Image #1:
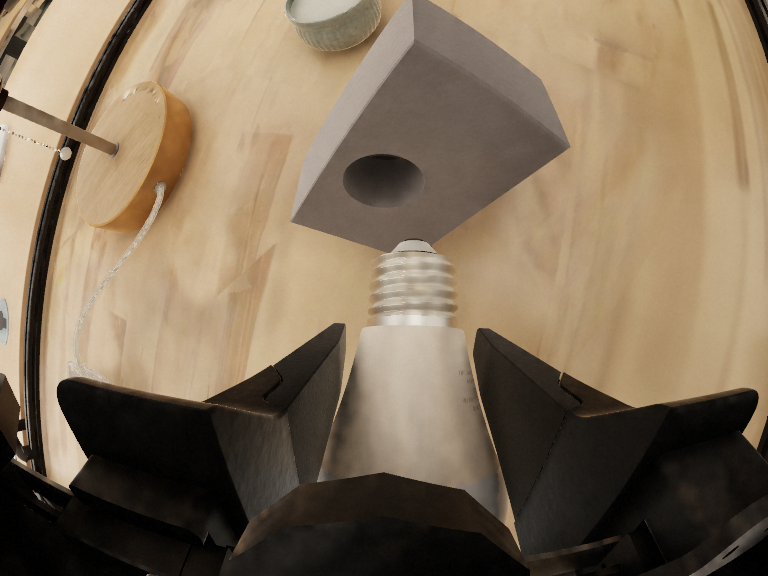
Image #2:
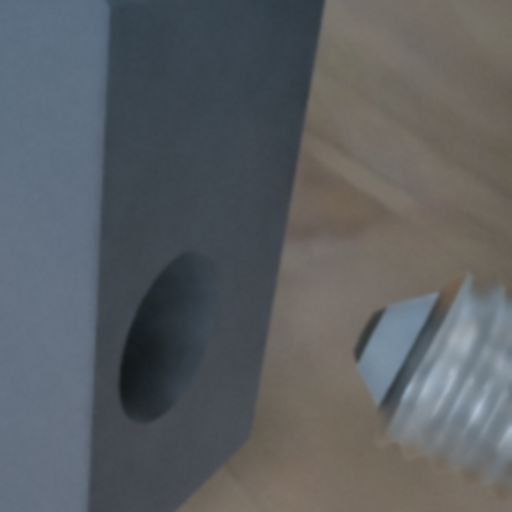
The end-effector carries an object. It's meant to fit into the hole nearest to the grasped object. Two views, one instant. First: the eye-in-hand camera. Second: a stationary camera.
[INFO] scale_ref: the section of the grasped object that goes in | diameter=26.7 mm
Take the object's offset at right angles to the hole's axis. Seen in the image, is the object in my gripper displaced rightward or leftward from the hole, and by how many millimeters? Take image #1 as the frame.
Rightward, 10.4 mm

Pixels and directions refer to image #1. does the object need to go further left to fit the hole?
yes

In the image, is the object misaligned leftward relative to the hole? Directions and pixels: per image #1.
No

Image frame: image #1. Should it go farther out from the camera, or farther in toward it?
Farther out from the camera, 0.7 mm.

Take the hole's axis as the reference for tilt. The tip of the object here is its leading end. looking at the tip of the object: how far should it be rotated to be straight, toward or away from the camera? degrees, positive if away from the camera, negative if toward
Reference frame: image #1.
+12°

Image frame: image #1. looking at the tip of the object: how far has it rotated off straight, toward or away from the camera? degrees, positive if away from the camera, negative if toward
-12°

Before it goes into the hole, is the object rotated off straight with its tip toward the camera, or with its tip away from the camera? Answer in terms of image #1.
It's rotated with its tip toward the camera.
